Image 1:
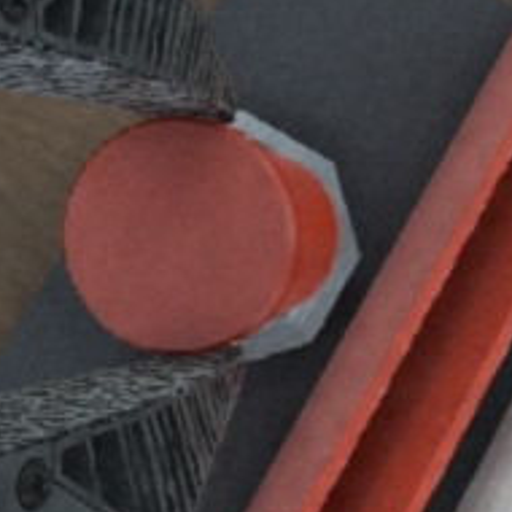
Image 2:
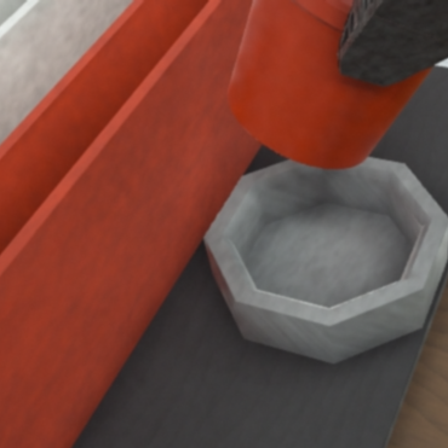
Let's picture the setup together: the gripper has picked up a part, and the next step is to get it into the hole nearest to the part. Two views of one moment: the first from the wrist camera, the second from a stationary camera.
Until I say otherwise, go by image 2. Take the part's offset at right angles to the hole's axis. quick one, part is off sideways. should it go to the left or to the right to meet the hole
to the right
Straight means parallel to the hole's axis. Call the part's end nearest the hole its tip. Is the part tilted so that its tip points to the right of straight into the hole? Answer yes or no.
no
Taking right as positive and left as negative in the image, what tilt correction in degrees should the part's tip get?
28°
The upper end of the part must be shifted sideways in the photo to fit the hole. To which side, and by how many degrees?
Left, 28°
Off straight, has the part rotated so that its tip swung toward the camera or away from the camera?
Toward the camera
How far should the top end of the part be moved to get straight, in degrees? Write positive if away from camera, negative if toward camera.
-5°
